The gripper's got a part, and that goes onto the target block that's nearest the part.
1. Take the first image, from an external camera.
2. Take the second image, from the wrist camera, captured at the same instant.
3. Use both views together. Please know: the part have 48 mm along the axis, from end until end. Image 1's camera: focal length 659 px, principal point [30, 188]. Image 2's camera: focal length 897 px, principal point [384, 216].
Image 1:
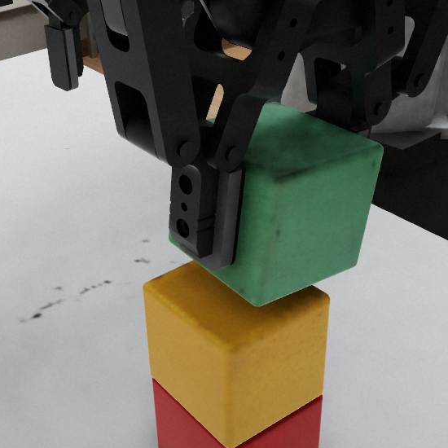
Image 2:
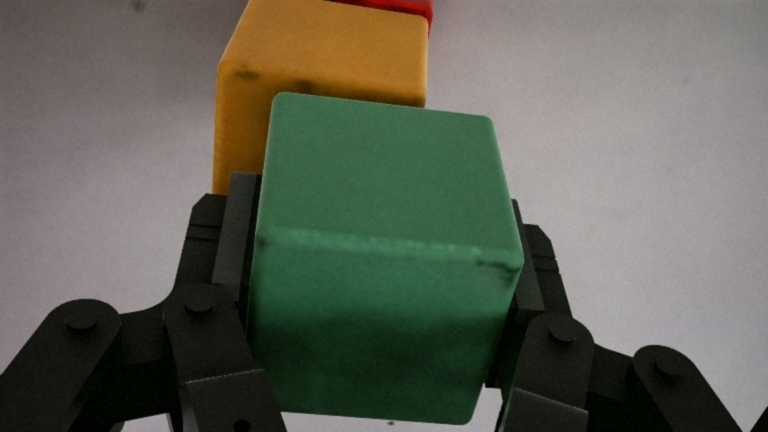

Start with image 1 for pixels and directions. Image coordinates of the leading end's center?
[258, 254]
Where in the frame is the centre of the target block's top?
[232, 287]
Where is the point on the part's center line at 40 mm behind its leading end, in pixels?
[272, 155]
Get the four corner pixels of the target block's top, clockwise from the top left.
[140, 282], [235, 237], [332, 293], [227, 350]
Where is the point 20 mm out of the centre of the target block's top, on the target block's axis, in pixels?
[231, 241]
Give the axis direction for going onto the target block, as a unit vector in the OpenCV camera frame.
[0.15, 0.87, 0.46]
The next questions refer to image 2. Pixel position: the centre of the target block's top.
[311, 169]
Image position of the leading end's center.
[369, 188]
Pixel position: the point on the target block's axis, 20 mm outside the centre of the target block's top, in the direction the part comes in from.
[300, 218]
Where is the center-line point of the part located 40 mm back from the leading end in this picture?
[373, 312]
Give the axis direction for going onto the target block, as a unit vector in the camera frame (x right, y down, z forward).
[0.05, -0.57, 0.82]
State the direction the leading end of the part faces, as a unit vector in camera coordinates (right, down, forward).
[-0.03, -0.62, 0.78]
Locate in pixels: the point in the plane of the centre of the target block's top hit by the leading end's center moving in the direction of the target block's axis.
[371, 172]
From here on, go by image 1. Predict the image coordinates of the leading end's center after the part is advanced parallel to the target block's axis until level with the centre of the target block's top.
[258, 270]
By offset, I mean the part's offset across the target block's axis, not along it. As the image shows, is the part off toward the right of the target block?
Yes
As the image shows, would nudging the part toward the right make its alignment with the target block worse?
Yes
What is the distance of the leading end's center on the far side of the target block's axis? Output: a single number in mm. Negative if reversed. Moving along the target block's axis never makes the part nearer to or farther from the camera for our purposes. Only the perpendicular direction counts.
+11.1
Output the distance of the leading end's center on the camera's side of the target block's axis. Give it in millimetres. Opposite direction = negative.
-11.1
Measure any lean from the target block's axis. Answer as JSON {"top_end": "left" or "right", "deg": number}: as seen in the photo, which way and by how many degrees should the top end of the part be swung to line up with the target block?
{"top_end": "left", "deg": 6.2}
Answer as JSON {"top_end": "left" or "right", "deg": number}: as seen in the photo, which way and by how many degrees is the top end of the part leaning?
{"top_end": "right", "deg": 6.2}
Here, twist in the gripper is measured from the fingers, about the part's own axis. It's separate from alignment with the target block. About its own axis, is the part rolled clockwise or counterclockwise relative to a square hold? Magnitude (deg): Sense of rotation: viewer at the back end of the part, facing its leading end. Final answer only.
clockwise, 0.6°
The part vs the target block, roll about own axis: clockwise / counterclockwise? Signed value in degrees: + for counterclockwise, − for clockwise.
-0.6
